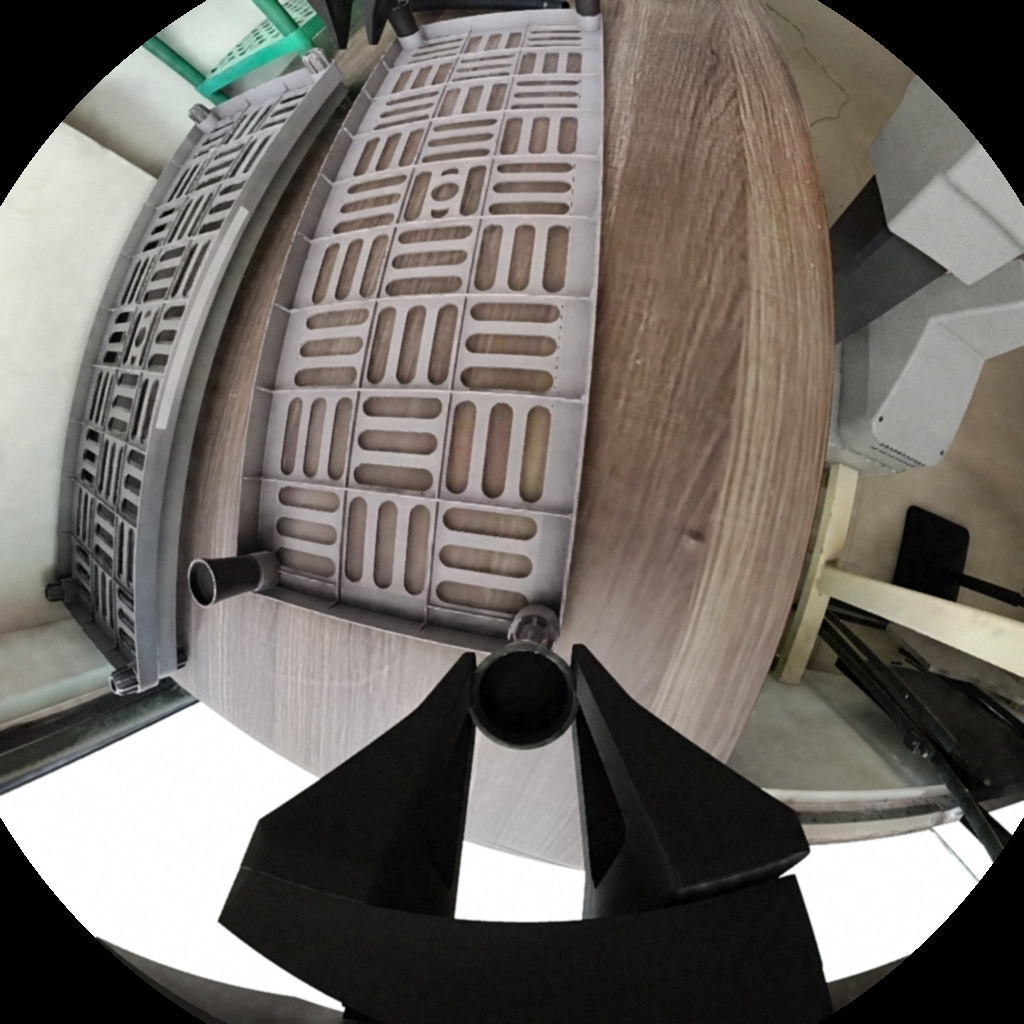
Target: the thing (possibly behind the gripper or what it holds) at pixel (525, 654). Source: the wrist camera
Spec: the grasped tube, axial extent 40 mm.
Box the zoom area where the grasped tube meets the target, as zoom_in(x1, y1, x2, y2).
zoom_in(420, 550, 660, 790)
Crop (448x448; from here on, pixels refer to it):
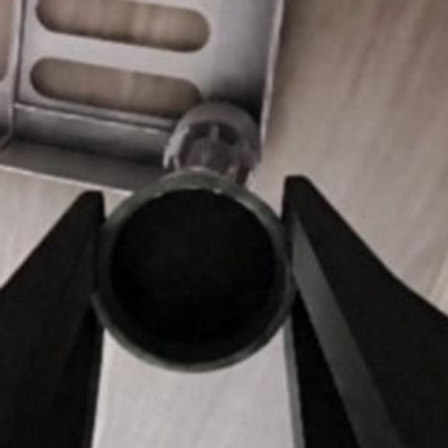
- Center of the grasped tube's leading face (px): (193, 228)
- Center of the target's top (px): (197, 195)
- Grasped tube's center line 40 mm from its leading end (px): (192, 278)
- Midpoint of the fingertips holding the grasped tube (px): (193, 214)
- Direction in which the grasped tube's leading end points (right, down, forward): [0.03, 0.22, 0.97]
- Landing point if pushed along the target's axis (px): (215, 168)
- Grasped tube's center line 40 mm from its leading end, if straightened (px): (150, 342)

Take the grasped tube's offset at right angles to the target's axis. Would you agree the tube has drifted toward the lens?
Yes

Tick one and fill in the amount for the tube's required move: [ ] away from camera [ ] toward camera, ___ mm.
Away from camera, 8 mm

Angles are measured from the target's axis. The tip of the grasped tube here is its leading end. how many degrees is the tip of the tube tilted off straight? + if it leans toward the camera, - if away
-16°

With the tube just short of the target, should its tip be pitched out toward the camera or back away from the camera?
Out toward the camera

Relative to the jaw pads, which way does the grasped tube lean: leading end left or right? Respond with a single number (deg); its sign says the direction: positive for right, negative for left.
0
